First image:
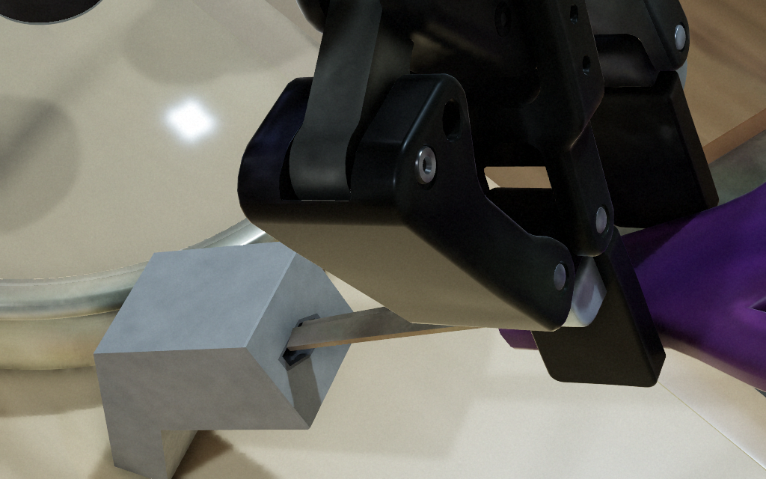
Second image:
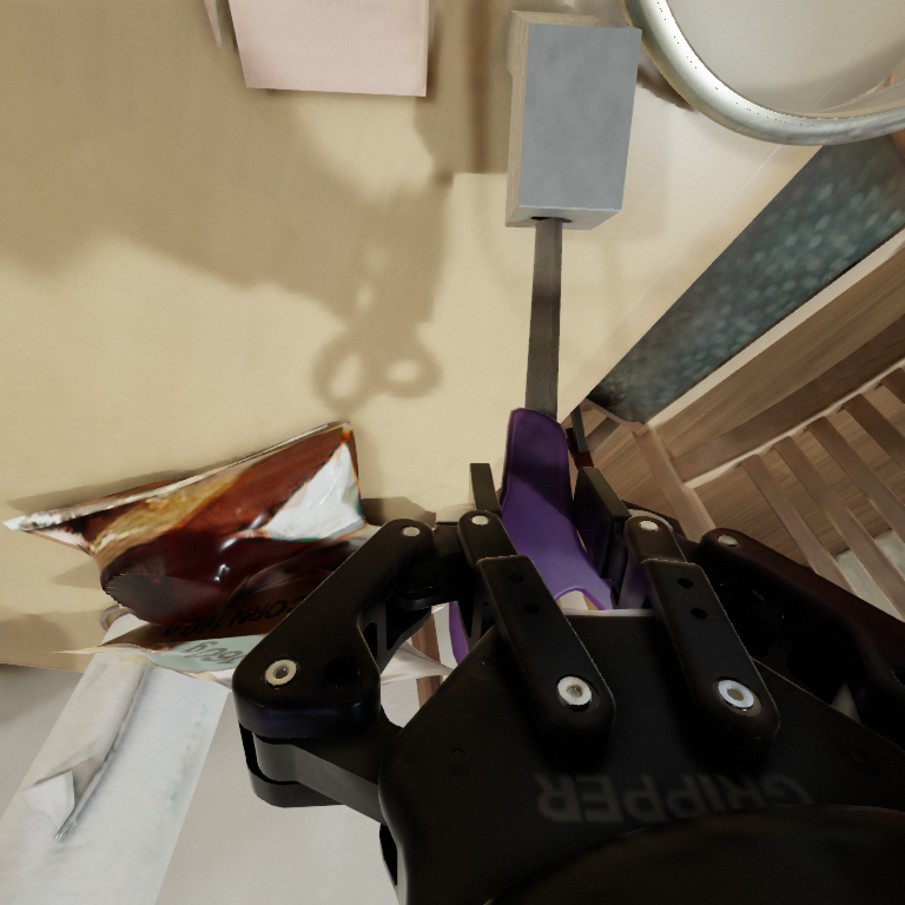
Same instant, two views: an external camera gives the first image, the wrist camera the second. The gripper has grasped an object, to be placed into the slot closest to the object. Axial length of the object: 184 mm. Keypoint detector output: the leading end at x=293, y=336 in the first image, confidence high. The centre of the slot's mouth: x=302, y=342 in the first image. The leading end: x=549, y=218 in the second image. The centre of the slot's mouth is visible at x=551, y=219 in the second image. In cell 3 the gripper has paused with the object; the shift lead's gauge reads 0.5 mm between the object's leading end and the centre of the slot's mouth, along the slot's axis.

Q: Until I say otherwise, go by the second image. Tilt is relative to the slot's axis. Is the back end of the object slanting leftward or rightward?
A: It slants rightward.

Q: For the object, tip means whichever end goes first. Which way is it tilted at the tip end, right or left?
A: left

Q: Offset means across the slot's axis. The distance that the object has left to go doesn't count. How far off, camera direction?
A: 4 mm too close to the camera.

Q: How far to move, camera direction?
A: 4 mm away from the camera.

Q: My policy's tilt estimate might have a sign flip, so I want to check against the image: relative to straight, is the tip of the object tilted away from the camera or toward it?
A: The tip is tilted away from the camera.

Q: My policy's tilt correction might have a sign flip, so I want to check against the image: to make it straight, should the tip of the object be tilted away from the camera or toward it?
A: The tip should be tilted toward the camera.
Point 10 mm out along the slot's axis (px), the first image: x=336, y=340
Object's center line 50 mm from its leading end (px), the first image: x=466, y=309
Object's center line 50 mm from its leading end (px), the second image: x=544, y=368
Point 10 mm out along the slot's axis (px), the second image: x=548, y=250
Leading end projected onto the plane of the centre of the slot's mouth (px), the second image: x=549, y=217
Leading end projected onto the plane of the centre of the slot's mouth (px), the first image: x=292, y=336

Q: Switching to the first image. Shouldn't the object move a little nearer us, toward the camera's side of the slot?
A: No

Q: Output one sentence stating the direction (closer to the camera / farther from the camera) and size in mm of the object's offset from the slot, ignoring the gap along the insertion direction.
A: The object is 4 mm closer to the camera.
